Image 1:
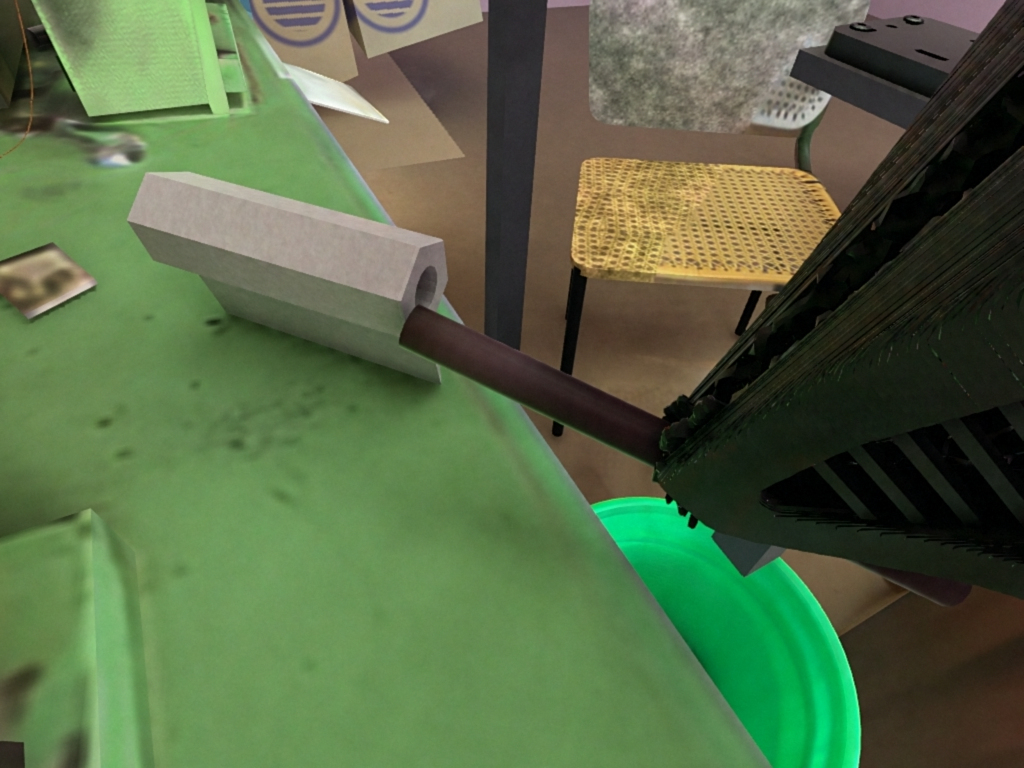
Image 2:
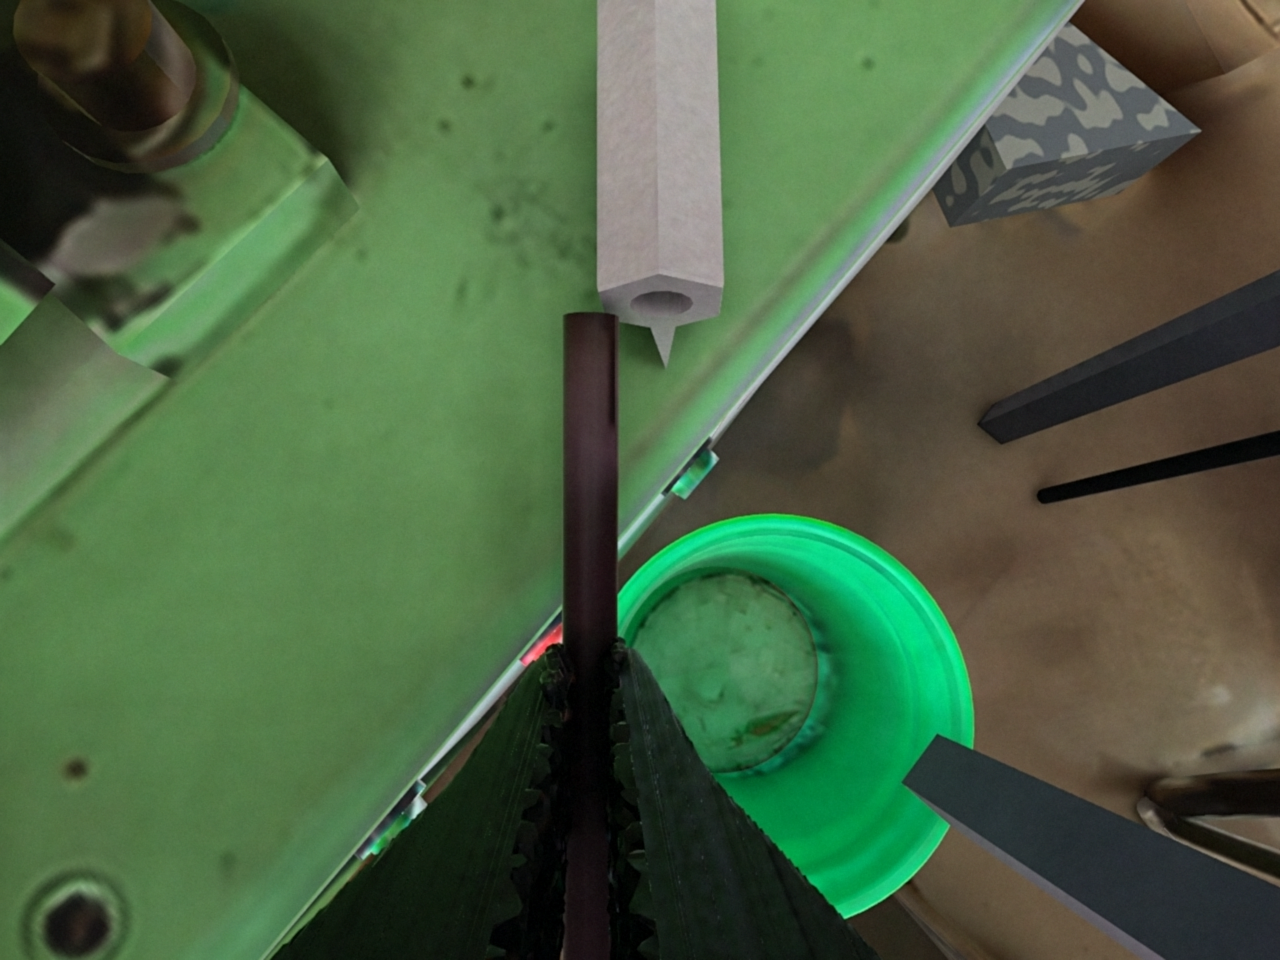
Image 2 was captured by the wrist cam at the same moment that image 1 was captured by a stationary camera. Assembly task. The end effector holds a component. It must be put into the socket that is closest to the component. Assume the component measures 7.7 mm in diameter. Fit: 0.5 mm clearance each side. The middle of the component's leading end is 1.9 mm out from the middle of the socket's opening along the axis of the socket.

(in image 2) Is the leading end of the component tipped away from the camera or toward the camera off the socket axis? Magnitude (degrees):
11.8 degrees toward
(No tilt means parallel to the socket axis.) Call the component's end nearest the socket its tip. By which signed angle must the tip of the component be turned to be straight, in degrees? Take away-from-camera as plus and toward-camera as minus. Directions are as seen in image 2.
+11.8°
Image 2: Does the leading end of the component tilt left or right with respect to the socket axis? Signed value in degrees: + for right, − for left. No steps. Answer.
+0.6
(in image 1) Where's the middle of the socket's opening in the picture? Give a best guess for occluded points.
(426, 289)
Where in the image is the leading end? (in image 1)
(410, 325)
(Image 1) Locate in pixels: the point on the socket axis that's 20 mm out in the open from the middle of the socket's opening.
(534, 320)
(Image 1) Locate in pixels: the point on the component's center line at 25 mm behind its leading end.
(549, 391)
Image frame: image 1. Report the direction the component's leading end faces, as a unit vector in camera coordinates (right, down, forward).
[-0.90, -0.43, 0.05]
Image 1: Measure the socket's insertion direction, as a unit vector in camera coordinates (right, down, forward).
[-0.93, -0.29, 0.21]
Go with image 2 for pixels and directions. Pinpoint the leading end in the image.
(590, 316)
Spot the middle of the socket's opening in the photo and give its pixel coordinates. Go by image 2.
(661, 304)
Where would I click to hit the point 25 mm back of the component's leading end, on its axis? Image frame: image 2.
(590, 502)
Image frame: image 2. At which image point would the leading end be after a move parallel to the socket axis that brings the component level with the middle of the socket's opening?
(590, 303)
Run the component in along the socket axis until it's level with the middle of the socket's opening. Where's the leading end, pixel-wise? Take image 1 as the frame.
(399, 322)
